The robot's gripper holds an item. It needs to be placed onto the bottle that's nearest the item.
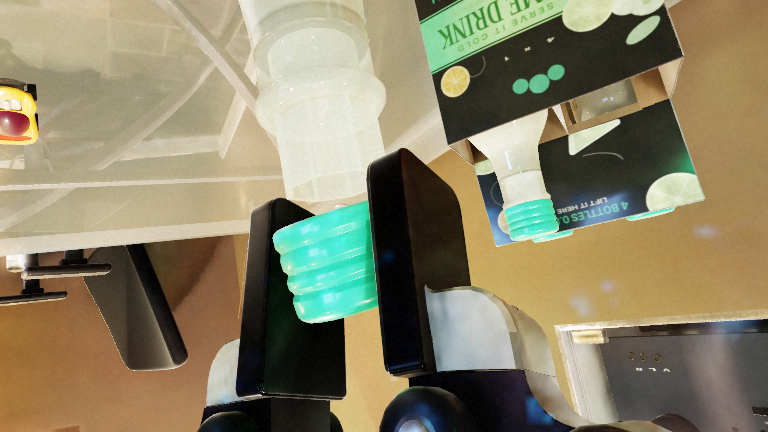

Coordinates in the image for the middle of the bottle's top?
(336, 186)

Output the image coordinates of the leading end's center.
(337, 213)

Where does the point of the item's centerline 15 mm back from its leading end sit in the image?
(361, 288)

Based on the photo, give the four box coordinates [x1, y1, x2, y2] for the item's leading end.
[271, 191, 400, 233]

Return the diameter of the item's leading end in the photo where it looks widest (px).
136 px

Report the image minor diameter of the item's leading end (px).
8 px

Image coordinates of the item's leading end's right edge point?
(400, 193)

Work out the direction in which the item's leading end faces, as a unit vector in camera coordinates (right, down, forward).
[-0.31, -0.95, 0.02]

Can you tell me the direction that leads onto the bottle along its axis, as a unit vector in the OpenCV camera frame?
[-0.19, -0.96, 0.19]

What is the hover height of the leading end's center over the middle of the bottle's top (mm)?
4.5 mm

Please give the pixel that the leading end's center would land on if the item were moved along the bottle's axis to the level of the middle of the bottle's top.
(333, 190)

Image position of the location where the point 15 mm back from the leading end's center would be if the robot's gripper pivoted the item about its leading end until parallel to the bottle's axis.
(351, 291)

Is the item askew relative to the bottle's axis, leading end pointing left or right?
Left

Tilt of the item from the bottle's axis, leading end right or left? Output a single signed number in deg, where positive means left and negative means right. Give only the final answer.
7

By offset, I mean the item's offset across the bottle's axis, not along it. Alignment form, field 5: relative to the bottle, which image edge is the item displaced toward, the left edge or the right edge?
Left edge

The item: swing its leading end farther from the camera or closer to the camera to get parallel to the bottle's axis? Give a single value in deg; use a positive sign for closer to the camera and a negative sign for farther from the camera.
-9

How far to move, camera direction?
2.3 mm toward the camera.
